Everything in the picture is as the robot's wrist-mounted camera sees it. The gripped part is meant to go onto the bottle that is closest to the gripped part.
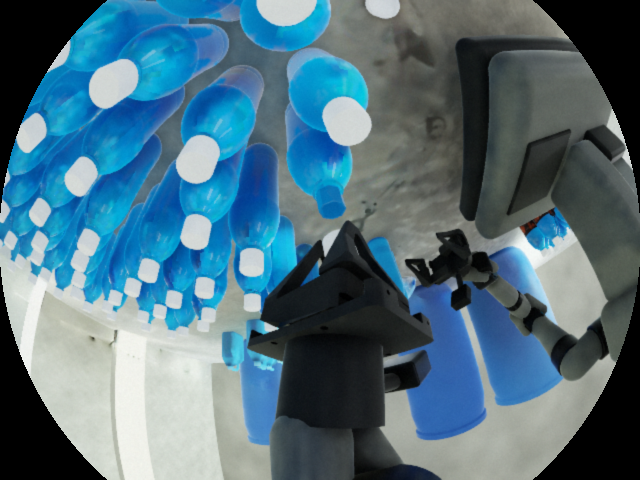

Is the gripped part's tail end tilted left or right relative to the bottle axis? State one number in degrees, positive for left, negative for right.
0.1
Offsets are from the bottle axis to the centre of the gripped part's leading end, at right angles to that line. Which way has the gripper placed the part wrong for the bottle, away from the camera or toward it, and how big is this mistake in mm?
Away from the camera, 8.3 mm.
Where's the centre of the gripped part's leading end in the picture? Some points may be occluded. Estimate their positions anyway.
[339, 240]
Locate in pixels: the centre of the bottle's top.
[332, 210]
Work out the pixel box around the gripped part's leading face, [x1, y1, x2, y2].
[322, 228, 357, 250]
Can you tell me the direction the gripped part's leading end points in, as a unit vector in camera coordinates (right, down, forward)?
[-0.14, -0.79, 0.59]
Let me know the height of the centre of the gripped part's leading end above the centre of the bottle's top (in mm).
28.6 mm
